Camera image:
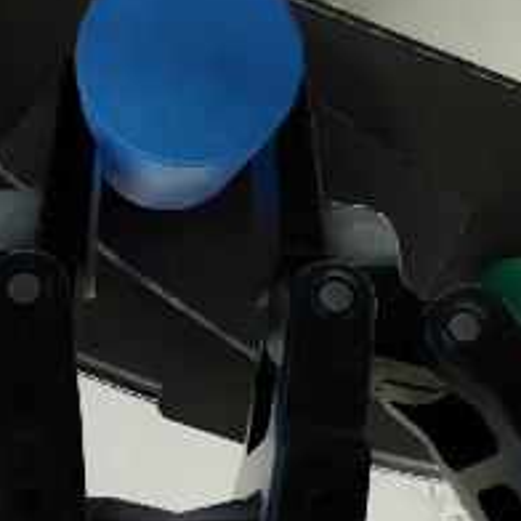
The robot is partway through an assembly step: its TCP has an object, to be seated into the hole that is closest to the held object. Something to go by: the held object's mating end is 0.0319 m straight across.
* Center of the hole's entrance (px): (153, 138)
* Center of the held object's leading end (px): (168, 136)
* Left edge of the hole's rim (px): (74, 137)
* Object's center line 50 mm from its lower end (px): (185, 77)
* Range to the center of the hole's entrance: 17.4 cm

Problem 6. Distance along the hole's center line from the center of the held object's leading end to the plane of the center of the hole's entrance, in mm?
Unclear from nearly end-on: about 0 to 14 mm. A look from the side would help.
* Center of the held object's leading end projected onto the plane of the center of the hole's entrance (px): (164, 140)

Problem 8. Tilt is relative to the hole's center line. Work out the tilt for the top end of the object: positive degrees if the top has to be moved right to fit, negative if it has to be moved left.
+5.0°

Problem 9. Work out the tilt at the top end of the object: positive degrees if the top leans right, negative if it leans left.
-5.0°

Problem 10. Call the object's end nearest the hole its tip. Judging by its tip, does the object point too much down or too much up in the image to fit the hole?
down

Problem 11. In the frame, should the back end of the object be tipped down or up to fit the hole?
down

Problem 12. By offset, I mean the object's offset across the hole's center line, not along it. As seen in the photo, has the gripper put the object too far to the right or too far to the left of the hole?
It has put it too far to the right.

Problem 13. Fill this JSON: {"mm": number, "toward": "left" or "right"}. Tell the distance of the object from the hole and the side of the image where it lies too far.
{"mm": 2.3, "toward": "right"}
